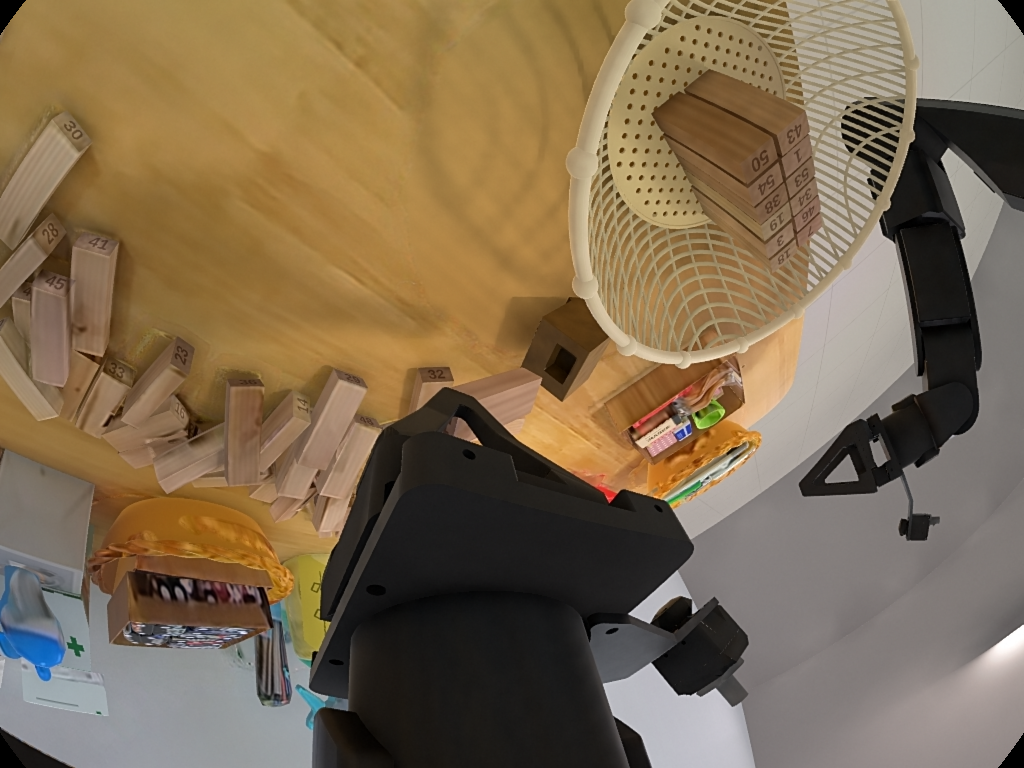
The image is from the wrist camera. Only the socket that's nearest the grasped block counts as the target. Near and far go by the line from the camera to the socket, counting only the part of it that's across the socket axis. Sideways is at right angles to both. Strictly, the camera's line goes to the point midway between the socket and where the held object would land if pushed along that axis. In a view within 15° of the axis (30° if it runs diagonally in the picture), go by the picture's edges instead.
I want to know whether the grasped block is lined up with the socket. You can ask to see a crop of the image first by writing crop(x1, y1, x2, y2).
crop(460, 300, 610, 450)
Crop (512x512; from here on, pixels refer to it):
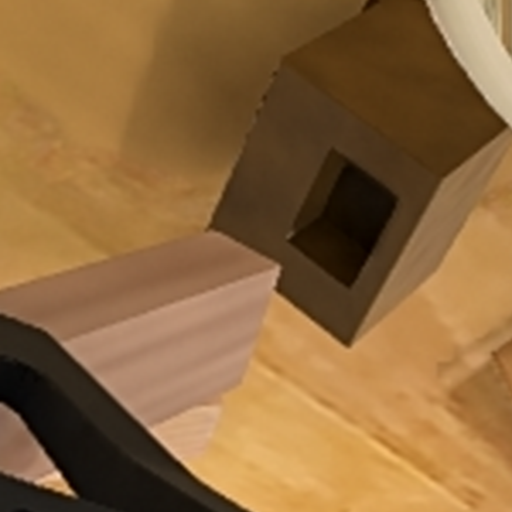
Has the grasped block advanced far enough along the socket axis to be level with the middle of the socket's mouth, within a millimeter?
No
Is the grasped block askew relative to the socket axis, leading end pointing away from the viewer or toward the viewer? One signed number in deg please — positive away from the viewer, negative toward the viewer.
13
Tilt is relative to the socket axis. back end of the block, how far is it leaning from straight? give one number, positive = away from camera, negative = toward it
-13°
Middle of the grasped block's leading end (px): (227, 307)
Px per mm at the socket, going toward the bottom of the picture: 5.7
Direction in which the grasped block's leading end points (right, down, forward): [0.55, -0.18, 0.82]
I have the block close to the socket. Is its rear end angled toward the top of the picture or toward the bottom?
Top
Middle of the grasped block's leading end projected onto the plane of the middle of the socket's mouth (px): (343, 219)
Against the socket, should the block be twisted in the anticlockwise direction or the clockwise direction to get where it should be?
clockwise
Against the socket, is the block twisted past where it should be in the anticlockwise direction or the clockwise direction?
anticlockwise
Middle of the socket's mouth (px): (341, 219)
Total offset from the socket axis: 0.6 mm
